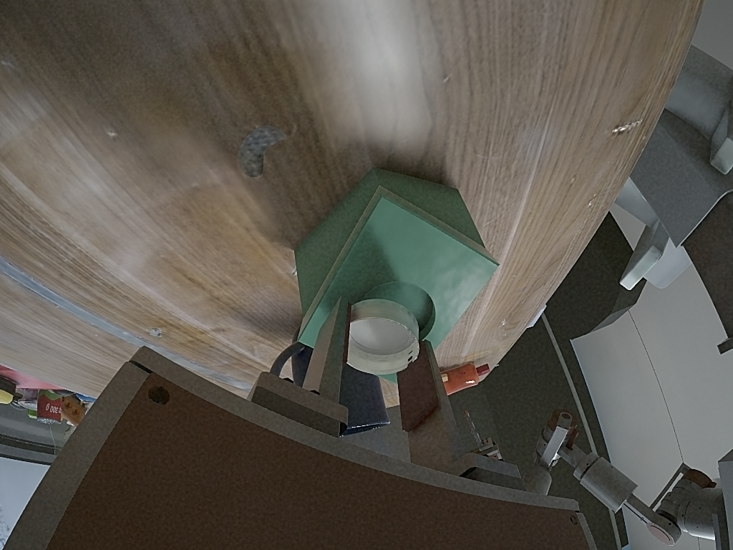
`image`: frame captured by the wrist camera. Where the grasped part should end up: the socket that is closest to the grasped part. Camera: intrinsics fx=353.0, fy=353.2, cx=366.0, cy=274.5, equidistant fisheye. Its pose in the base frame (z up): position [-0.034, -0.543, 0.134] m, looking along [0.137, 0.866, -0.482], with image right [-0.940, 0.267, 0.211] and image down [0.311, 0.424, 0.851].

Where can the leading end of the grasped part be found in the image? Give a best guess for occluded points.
[379, 327]

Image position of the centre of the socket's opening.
[395, 317]

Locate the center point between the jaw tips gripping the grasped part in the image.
[375, 337]

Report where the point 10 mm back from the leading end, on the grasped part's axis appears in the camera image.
[377, 342]

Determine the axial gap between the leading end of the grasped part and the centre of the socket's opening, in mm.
8.6

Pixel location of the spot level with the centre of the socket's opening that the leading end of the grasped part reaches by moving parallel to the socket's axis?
[378, 318]

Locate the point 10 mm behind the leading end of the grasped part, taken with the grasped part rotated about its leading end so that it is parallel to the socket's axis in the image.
[380, 339]

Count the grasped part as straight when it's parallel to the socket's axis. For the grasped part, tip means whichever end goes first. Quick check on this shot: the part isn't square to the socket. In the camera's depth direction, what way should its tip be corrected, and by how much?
Away from the camera, 11°

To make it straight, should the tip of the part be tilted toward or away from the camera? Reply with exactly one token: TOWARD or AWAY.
AWAY

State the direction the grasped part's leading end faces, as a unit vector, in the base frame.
[-0.18, 0.48, -0.86]

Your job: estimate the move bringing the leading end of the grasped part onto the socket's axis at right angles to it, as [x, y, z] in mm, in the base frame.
[-8.3, 2.0, 1.5]

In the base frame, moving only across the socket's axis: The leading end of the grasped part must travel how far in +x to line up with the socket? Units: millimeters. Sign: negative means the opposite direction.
-8.3

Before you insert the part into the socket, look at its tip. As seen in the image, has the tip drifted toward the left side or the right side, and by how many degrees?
The right side, 8 degrees

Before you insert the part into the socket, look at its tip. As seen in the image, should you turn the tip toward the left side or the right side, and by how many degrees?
The left side, 8 degrees

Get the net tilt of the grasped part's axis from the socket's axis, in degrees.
14
